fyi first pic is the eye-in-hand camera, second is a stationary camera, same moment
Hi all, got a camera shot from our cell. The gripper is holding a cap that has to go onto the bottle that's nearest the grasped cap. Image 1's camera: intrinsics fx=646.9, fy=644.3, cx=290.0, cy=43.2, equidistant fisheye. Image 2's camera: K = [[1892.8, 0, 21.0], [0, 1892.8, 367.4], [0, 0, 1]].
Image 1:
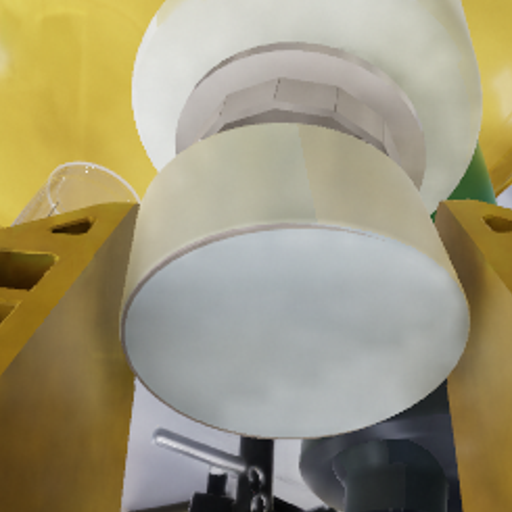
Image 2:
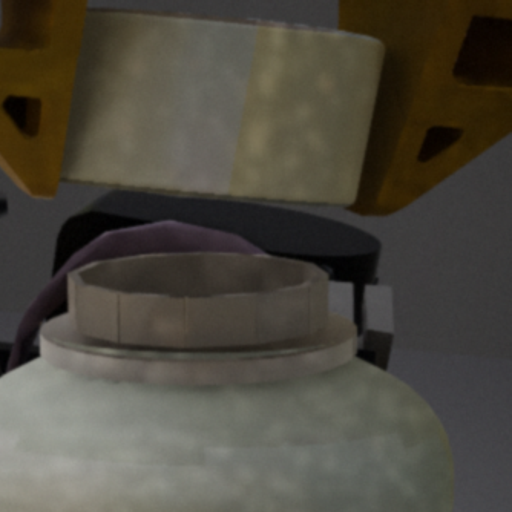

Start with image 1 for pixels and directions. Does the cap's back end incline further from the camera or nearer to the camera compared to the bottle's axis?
Nearer

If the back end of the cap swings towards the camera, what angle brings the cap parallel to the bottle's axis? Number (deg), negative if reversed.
-6

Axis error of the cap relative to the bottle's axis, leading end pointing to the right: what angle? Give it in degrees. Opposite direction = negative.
-8

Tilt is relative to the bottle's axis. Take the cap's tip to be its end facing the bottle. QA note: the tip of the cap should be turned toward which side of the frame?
Right
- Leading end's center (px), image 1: [281, 237]
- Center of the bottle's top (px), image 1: [289, 193]
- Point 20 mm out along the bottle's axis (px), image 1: [272, 282]
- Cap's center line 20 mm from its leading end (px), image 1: [283, 335]
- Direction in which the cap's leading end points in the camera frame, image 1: [-0.03, -0.39, 0.92]
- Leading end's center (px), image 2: [194, 195]
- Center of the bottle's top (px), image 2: [194, 273]
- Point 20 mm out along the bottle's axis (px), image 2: [193, 129]
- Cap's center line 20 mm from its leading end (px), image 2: [211, 49]
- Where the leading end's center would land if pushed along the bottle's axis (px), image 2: [194, 273]
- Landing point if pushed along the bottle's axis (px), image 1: [290, 192]
